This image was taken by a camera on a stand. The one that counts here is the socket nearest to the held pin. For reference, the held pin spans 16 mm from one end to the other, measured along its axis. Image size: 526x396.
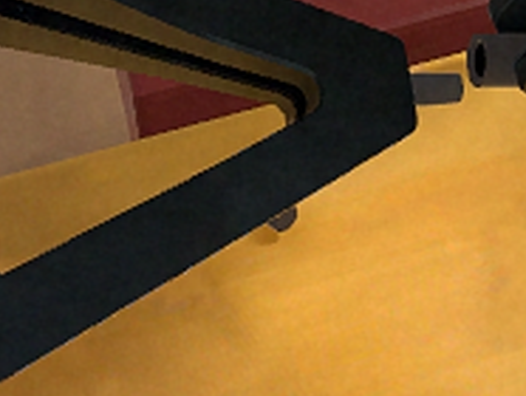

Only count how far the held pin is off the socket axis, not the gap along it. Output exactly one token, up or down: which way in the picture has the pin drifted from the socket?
down
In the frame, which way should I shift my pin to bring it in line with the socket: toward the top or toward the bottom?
top
